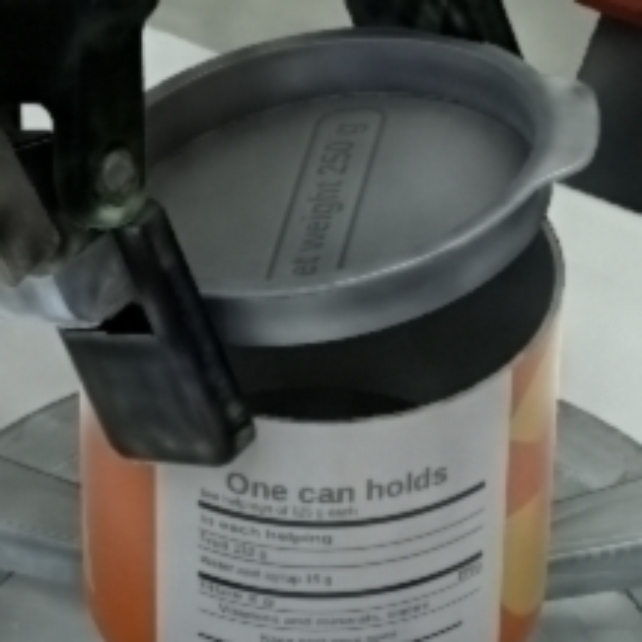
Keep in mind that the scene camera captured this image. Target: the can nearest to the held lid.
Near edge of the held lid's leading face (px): (318, 342)
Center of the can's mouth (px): (322, 267)
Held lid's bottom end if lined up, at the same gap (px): (323, 219)
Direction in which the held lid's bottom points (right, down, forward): [0.13, 0.85, 0.52]
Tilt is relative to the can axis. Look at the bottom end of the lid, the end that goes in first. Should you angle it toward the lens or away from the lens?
away
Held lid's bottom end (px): (326, 215)
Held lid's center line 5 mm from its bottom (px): (319, 183)
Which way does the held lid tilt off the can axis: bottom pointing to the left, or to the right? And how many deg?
Right, 11°
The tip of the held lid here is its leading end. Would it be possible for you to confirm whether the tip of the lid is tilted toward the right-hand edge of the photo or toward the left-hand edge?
It is tilted toward the right-hand edge.
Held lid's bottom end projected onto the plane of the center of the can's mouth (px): (325, 263)
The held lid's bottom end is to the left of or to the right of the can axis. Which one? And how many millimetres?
0 mm
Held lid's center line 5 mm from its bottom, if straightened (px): (326, 185)
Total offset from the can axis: 1 mm
